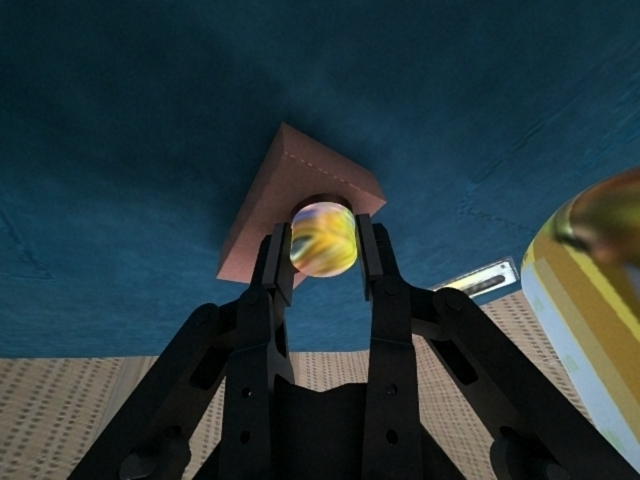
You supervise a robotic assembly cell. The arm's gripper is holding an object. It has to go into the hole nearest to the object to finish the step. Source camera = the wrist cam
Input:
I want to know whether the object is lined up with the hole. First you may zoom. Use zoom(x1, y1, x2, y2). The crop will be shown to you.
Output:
zoom(240, 160, 380, 300)
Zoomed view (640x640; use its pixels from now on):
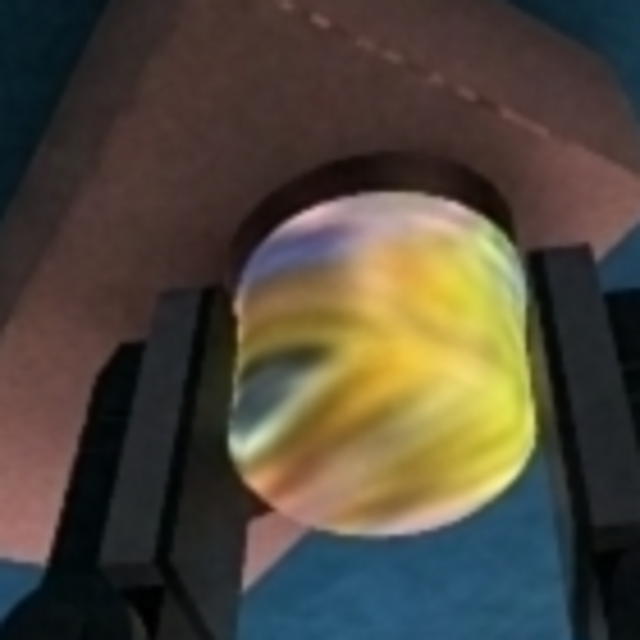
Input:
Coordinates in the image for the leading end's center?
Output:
[380, 302]
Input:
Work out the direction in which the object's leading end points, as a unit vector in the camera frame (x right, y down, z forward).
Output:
[-0.01, -0.75, 0.67]
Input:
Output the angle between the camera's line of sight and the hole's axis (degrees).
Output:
46.8 degrees
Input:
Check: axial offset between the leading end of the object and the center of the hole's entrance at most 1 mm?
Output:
no
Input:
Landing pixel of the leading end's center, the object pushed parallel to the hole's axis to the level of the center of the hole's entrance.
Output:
[373, 267]
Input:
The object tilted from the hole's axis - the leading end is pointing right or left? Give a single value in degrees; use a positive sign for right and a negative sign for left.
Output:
6.8
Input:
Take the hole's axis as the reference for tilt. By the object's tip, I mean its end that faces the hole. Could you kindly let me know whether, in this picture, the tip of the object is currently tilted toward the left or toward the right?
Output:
The tip is tilted toward the right.
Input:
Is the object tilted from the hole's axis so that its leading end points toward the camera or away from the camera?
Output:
away
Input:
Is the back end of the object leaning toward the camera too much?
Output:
Yes
